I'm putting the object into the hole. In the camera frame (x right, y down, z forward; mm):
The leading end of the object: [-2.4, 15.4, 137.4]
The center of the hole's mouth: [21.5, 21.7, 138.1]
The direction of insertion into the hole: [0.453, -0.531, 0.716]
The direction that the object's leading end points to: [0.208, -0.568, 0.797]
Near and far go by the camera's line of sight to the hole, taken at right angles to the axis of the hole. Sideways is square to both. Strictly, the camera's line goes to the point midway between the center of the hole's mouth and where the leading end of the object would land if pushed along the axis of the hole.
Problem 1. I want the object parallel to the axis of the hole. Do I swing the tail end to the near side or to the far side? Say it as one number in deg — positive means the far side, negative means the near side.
6

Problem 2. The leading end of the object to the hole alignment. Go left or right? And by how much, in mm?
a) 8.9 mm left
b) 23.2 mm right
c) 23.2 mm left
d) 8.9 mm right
b

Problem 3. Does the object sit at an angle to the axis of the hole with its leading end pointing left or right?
Left
